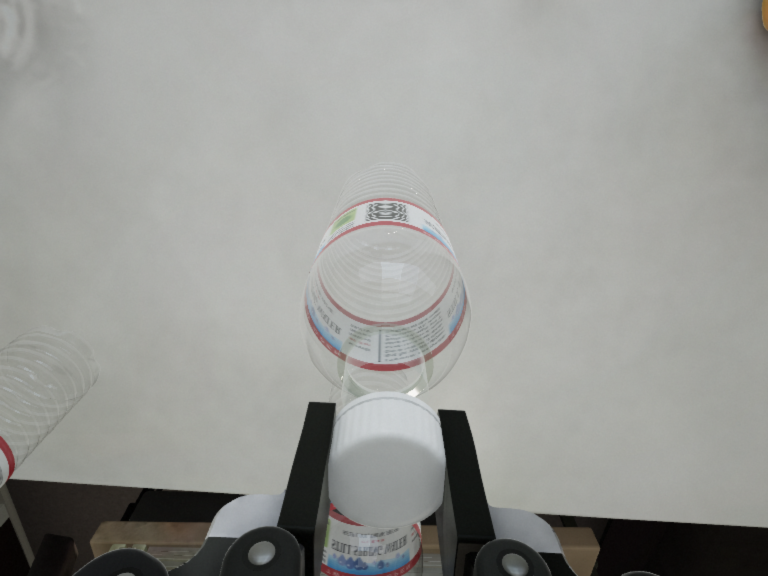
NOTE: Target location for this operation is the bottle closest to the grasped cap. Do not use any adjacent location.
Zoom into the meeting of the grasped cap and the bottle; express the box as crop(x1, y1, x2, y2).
crop(270, 230, 570, 530)
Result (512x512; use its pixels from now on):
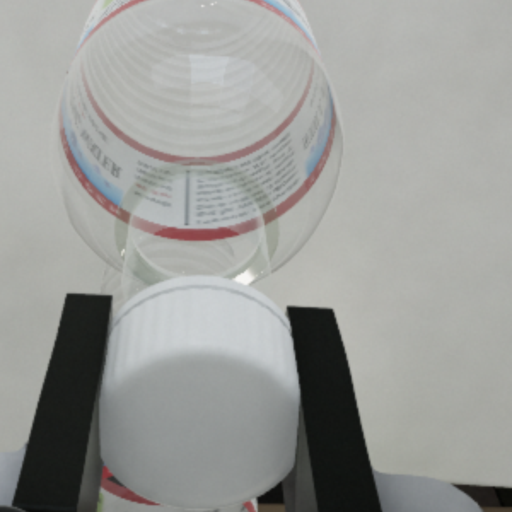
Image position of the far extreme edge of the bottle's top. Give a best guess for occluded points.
(196, 300)
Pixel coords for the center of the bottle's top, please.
(196, 234)
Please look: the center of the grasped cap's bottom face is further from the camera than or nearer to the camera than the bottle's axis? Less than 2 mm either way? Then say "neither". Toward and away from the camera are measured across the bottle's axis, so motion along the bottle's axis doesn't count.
neither
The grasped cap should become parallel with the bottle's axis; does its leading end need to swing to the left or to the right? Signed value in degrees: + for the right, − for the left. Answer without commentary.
-0.3
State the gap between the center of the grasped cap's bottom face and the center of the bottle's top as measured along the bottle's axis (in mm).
29.8
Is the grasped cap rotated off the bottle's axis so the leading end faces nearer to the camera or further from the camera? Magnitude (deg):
5.3° further
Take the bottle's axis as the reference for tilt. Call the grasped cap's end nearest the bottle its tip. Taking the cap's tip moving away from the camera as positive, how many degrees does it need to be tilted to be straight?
-5.3°
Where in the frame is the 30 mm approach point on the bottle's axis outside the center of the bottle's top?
(195, 358)
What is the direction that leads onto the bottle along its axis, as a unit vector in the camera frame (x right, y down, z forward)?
[0.01, -0.44, 0.90]
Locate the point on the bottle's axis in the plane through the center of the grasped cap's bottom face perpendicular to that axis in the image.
(195, 357)
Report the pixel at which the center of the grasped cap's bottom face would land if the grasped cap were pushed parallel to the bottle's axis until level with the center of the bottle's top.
(200, 235)
